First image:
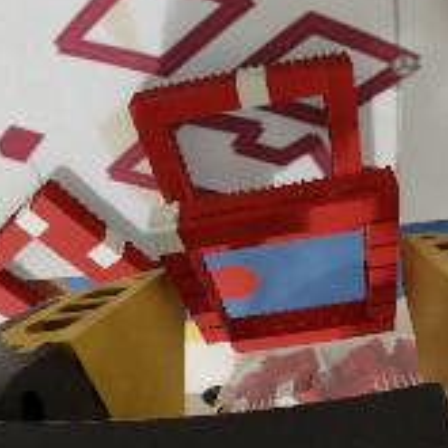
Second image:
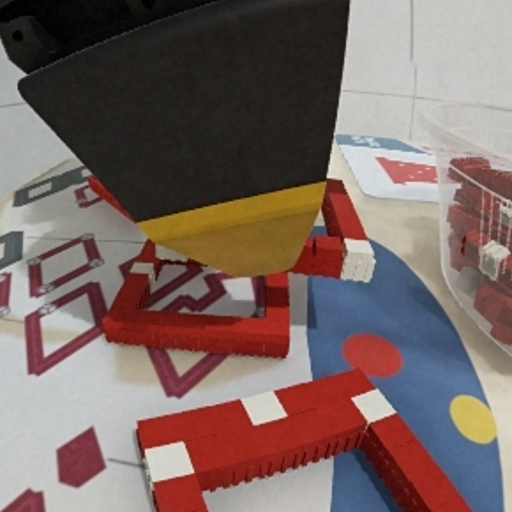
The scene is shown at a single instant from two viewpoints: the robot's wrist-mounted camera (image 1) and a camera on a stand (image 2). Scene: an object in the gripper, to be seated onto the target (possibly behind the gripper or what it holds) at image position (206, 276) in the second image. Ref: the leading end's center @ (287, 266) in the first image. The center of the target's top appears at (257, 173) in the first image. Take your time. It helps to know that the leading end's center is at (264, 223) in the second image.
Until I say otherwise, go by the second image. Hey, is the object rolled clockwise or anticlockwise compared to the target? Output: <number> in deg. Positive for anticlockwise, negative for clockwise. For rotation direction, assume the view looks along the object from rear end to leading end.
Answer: -1

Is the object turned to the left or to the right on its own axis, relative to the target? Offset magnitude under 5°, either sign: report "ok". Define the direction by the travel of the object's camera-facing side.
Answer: ok

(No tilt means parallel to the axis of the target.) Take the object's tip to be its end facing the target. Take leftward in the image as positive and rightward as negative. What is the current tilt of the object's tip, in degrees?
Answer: 3°

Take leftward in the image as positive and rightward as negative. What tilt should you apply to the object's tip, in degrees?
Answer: -3°
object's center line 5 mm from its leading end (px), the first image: (288, 281)
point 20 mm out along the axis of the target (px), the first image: (258, 223)
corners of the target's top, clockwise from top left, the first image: (124, 107), (352, 63), (368, 229), (187, 257)
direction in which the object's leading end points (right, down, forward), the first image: [-0.05, -0.71, 0.71]
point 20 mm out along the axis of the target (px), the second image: (205, 221)
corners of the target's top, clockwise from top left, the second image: (147, 236), (287, 242), (290, 335), (101, 321)
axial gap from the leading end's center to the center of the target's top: 18.1 mm
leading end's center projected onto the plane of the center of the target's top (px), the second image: (262, 273)
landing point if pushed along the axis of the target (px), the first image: (284, 220)

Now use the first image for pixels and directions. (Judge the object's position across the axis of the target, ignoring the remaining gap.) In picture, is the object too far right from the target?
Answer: Yes
